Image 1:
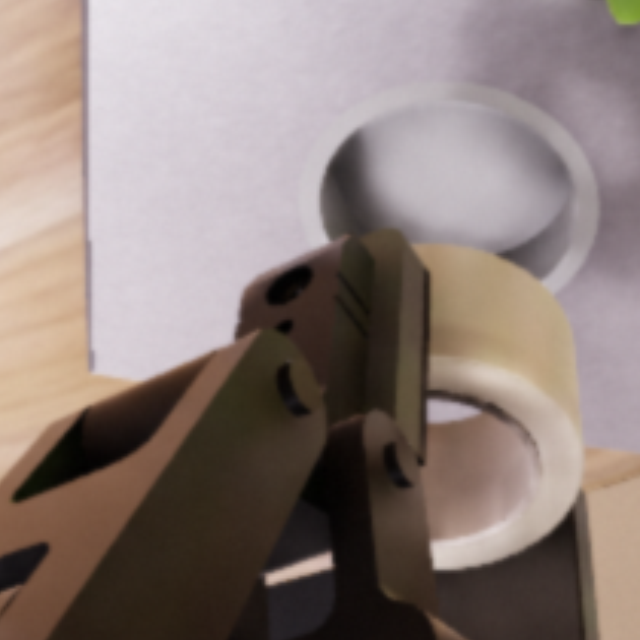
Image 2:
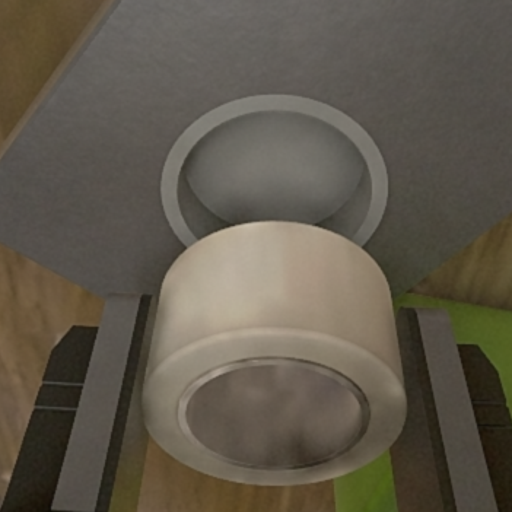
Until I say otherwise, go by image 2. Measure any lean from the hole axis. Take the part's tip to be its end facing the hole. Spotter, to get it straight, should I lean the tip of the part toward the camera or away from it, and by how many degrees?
Away from the camera, 2.5°
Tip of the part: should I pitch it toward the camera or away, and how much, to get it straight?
Away, 2.5°
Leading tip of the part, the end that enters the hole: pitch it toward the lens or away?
Away
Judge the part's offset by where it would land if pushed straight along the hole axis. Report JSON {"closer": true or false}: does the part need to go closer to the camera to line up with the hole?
{"closer": false}
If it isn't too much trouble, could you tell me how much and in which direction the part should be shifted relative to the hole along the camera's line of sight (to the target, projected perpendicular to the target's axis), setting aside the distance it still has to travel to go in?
0.6 mm away from the camera
